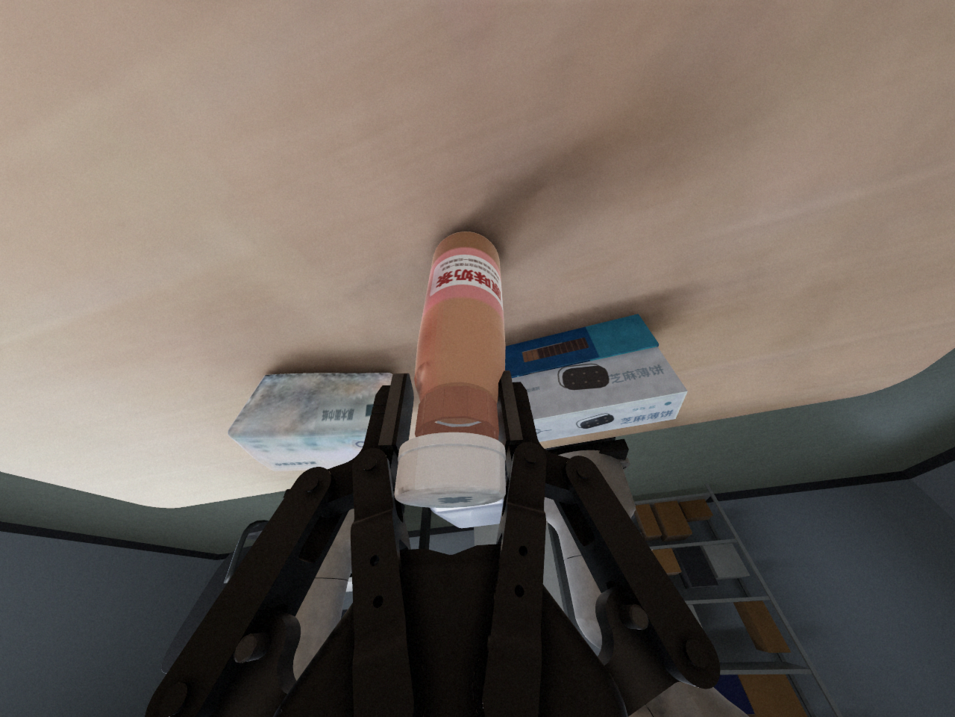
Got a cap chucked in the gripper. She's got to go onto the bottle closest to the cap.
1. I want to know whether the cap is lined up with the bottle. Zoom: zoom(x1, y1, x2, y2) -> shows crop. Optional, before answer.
zoom(390, 350, 570, 530)
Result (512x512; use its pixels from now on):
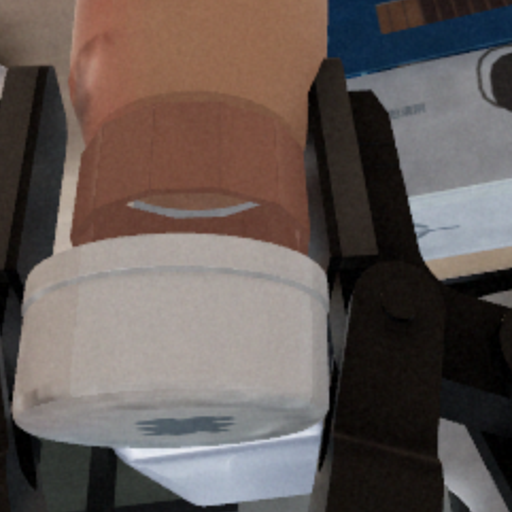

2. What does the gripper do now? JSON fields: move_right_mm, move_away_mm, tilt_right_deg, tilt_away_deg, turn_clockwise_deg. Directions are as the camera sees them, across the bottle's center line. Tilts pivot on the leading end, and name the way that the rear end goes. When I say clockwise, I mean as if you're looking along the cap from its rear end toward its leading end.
{"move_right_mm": 1.8, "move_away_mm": 2.6, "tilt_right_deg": 0, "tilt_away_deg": -7, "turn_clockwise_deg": 0}

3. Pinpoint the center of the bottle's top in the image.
(191, 251)

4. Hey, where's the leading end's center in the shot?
(178, 286)

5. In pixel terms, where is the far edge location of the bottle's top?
(190, 302)

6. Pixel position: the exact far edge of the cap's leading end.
(178, 327)

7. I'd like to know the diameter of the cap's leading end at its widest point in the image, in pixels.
301

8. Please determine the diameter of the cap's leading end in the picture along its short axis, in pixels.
96

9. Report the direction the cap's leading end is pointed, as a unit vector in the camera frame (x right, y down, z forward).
[-0.03, -0.81, 0.58]

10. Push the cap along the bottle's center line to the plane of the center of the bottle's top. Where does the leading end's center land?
(179, 242)

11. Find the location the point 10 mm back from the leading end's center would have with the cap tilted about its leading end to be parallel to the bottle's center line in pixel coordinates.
(177, 361)

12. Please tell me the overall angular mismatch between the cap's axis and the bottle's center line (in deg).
7
